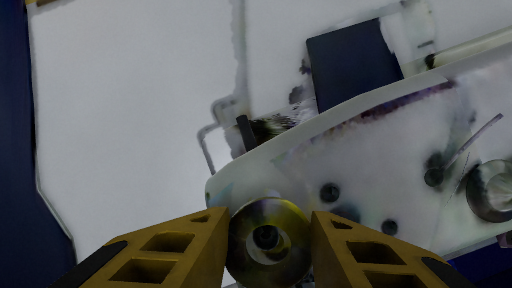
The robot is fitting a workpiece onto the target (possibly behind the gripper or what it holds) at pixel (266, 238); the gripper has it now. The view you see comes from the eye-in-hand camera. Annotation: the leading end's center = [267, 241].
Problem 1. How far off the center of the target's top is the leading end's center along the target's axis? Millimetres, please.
4.2 mm

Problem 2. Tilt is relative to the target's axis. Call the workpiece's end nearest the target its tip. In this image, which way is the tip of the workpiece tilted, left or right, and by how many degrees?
Right, 5 degrees

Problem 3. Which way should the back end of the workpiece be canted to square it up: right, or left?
It should be canted right.

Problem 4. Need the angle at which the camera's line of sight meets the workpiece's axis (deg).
25

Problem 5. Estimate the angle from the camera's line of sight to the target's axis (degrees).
22

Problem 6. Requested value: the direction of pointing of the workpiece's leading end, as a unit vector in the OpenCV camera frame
[0.07, -0.06, 1.00]

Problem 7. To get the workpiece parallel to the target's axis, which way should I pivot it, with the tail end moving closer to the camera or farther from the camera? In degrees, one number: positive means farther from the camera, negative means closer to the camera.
-2

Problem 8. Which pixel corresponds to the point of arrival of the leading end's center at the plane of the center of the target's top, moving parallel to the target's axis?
[266, 237]
